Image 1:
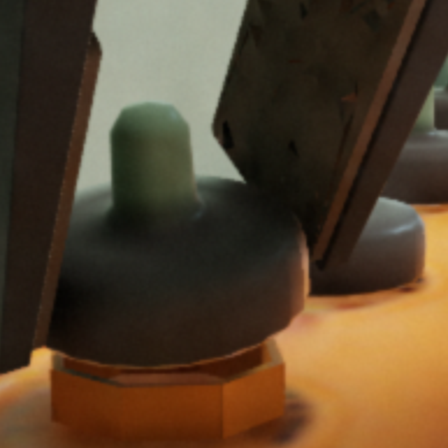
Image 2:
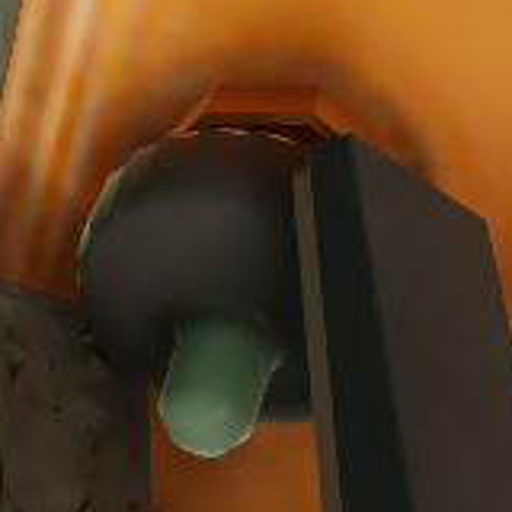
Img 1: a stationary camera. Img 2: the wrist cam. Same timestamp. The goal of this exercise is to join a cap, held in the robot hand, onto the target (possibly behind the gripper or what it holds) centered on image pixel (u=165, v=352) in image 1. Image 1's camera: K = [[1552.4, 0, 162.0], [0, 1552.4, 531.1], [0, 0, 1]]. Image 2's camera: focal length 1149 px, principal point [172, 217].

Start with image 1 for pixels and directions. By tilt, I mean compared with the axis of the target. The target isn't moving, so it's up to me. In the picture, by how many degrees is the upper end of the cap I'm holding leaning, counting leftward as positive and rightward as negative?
3°
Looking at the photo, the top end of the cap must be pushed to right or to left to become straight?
right
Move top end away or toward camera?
away
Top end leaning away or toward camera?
toward
